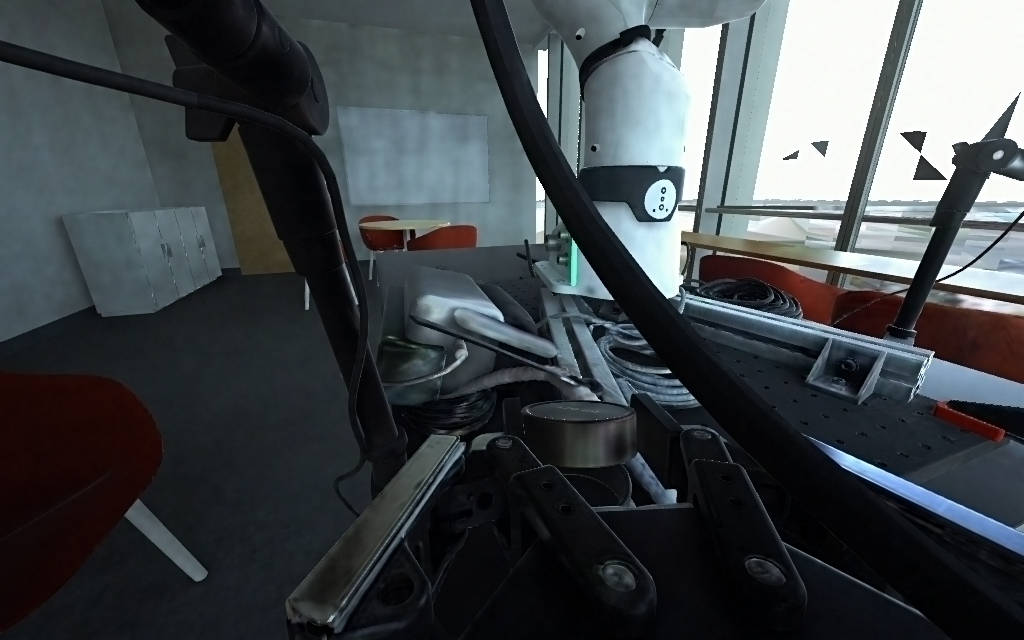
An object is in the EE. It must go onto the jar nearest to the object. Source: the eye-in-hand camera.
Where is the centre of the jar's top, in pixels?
(577, 475)
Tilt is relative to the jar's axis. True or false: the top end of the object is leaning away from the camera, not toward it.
True
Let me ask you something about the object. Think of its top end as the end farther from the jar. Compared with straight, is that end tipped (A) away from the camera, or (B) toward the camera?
A
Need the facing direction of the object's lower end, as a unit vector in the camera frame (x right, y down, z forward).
[0.02, 1.00, -0.05]
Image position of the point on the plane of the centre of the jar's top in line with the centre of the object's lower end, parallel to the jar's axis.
(576, 476)
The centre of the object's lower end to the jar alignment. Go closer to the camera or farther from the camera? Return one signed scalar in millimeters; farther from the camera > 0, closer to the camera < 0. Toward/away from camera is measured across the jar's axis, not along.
0.1
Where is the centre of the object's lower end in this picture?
(578, 448)
